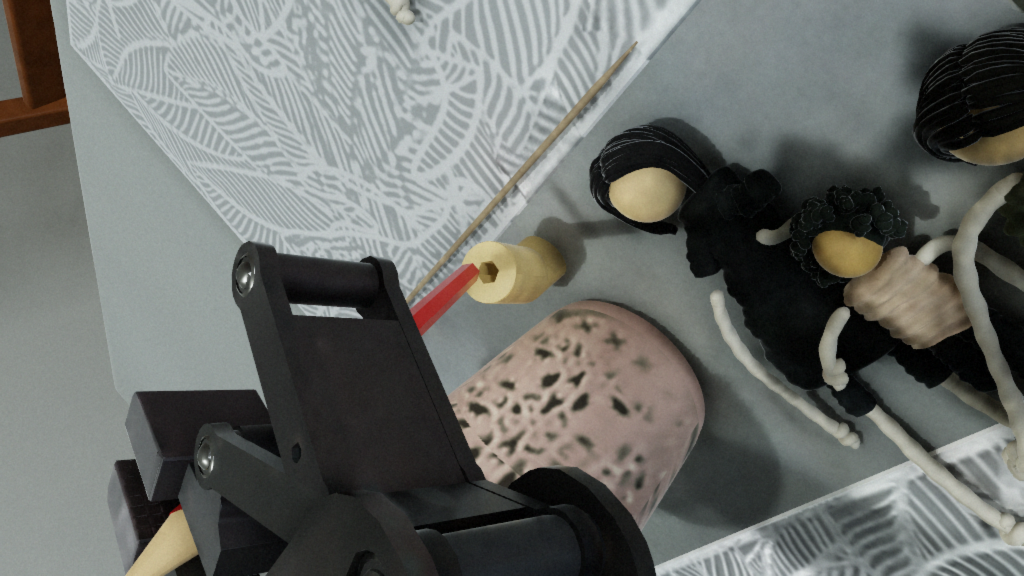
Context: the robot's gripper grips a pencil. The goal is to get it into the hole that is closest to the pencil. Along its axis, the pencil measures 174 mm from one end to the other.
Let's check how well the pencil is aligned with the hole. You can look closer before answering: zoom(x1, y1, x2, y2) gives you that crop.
zoom(400, 180, 530, 310)
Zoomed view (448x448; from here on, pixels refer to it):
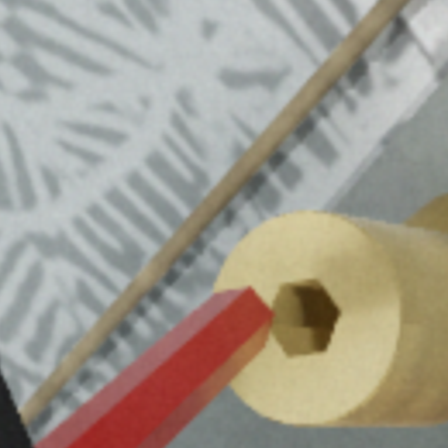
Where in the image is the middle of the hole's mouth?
[303, 317]
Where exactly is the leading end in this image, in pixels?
[242, 318]
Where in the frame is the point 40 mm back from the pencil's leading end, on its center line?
[125, 425]
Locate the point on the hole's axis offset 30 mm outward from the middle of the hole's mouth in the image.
[157, 304]
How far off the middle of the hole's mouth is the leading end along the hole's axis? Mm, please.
10.0 mm
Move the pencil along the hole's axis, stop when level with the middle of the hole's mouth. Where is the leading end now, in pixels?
[287, 322]
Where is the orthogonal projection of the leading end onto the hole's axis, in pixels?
[257, 313]
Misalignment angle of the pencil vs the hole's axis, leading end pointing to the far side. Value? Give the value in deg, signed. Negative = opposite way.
15
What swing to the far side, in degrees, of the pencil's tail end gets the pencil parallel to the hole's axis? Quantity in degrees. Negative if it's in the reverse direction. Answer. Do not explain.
15
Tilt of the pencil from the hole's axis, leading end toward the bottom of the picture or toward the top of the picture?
Up
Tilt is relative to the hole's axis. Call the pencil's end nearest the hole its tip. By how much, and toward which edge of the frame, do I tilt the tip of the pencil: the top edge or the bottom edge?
14° toward the bottom edge
